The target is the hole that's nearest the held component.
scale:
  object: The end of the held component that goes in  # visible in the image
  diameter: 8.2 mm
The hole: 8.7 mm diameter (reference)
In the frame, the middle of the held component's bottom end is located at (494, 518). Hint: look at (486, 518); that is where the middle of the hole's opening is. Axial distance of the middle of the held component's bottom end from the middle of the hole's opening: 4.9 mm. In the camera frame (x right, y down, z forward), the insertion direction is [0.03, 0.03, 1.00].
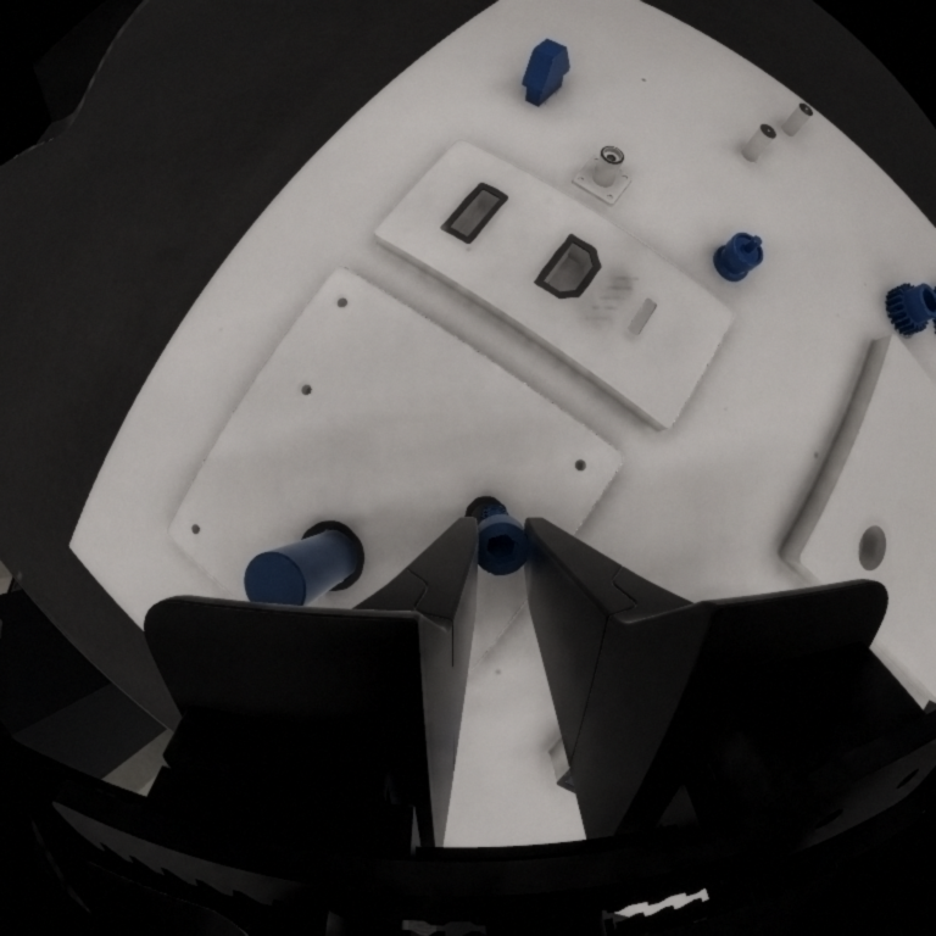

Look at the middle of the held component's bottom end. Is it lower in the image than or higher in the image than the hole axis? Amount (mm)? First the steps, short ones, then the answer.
Leading end at (494, 518), hole at (486, 518)
Gap along the axis ≈ 4.9 mm
Pushed straight in, it lands at (493, 516)
Its miss has a component of 1.4 px toward the top of the picture
Scale that way ≈ 3.39 px/mm
Offset = 1.4 / 3.39 = 0.4 mm
Final answer: 0.4 mm higher

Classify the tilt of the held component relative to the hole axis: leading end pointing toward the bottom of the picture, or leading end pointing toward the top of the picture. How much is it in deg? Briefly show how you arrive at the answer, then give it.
Leading end at (494, 518)
20 mm back along its center line: (498, 539)
If it were straight, that would be at (496, 524)
The difference has a component of 14.3 px toward the bottom of the picture
At about 4.09 px/mm, that's 14.3 / 4.09 = 3.5 mm
Its rear end leans asin(3.5 / 20) = 10° that way, so its leading end points toward the top of the picture
Final answer: 10° up

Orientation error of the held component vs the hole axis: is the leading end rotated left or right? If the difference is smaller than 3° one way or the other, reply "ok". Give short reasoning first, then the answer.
Leading end at (494, 518)
20 mm back along its center line: (498, 539)
If it were straight, that would be at (496, 524)
The difference has a component of 2.6 px right
At about 4.13 px/mm, that's 2.6 / 4.13 = 0.6 mm
Its rear end leans asin(0.6 / 20) = 2° that way, so its leading end points left
Final answer: ok
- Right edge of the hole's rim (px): (501, 518)
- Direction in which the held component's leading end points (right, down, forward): [0.00, -0.15, 0.99]
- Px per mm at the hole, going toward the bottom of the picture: 3.4
